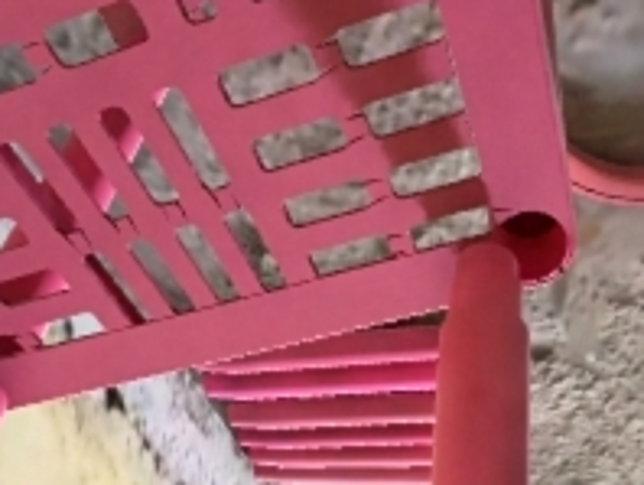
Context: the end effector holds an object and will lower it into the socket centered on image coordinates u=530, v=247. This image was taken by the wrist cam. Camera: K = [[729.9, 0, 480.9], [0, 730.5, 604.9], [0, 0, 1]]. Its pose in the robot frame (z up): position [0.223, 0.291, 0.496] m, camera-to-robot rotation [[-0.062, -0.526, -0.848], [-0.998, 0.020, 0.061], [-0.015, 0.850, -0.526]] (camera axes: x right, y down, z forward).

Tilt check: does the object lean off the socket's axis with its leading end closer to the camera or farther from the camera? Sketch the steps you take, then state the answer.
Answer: If it were straight, the object would be seen about 33° from end-on
It's seen about 45° from end-on
Its back end leans 45 - 33 = 12° farther from the camera, so its leading end points closer to the camera
Answer: Closer
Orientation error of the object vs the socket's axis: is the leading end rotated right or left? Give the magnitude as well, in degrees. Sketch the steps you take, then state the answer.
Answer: Leading end at [486, 268]
50 mm back along its center line: [482, 417]
If it were straight, that would be at [484, 390]
The difference has a component of 3.5 px left
At about 3.93 px/mm, that's 3.5 / 3.93 = 0.9 mm
Its back end leans asin(0.9 / 50) = 1° that way, so its leading end points right
Answer: 1° right
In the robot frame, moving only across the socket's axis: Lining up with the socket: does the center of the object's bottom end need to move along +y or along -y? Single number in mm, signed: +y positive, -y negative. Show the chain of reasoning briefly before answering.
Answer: Move right ≈ 12.3 mm, along [-0.02, -1.00, 0.00]
Move farther from the camera ≈ -2.8 mm, along [-1.00, 0.02, 0.00]
y: 12.3 × -1.0 + -2.8 × 0.02 = -12.4 mm
Answer: -12.4
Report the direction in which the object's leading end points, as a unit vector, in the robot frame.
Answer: [0.20, -0.02, -0.98]
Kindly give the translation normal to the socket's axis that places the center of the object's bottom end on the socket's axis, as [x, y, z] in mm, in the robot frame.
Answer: [2.5, -12.4, 0.0]
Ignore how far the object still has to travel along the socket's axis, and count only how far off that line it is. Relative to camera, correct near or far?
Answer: Near
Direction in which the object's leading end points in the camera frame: [0.03, -0.94, 0.35]
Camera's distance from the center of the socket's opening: 23.1 cm
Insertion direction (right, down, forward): [0.02, -0.85, 0.53]
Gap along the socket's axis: 5.0 mm
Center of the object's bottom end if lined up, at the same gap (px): [530, 257]
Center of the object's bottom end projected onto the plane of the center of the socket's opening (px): [486, 257]
